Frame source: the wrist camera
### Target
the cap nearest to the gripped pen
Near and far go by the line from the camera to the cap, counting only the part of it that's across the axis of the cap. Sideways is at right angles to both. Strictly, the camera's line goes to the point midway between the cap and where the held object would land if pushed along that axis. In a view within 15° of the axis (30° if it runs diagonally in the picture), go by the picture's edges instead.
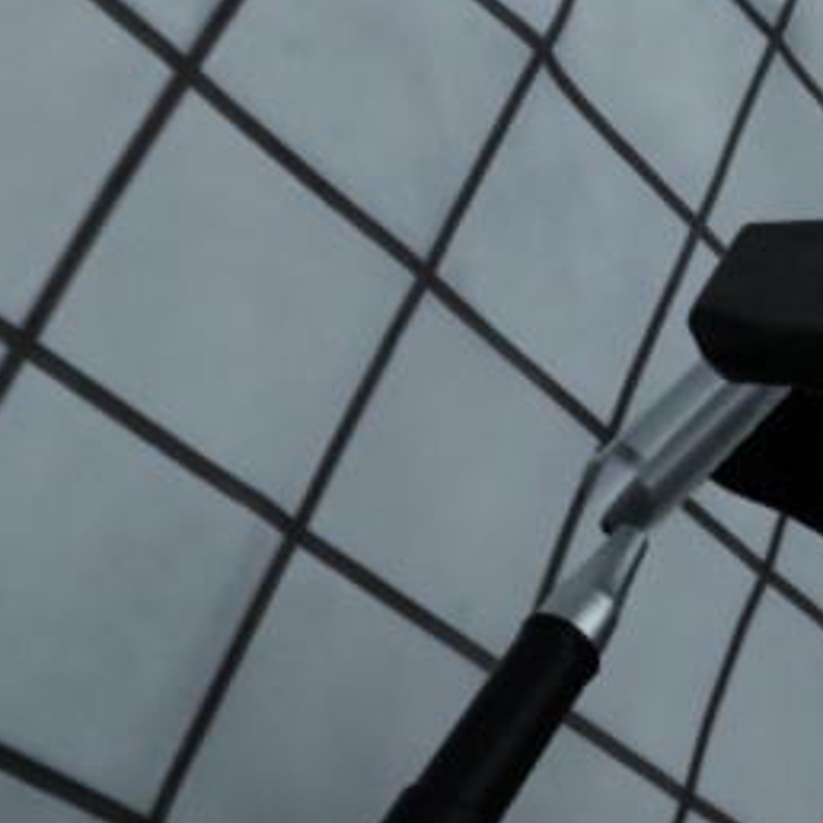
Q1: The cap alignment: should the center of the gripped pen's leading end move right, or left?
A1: left

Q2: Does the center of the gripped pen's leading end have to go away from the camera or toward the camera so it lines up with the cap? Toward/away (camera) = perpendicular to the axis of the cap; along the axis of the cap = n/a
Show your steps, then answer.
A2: Leading end at [633, 535], cap at [619, 499]
Gap along the axis ≈ 1.0 mm
Pushed straight in, it lands at [639, 529]
Its miss has a component of 6.7 px away from the camera
Scale that way ≈ 5.79 px/mm
Offset = 6.7 / 5.79 = 1.2 mm
=> toward

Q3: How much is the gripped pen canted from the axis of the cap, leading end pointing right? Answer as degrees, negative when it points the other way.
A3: -9

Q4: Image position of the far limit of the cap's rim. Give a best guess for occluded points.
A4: [601, 517]

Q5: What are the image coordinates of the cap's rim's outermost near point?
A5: [637, 479]

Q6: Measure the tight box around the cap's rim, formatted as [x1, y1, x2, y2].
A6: [584, 462, 655, 536]

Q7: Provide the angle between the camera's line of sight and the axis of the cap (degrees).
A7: 54 degrees

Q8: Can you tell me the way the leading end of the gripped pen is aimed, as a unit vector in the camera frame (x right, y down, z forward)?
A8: [0.47, -0.52, 0.71]

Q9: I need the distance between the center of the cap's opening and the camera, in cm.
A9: 18.8 cm

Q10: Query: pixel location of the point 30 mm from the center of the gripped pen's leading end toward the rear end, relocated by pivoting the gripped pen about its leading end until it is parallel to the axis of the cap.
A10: [446, 727]

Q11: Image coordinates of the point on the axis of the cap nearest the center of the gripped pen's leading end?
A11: [613, 504]
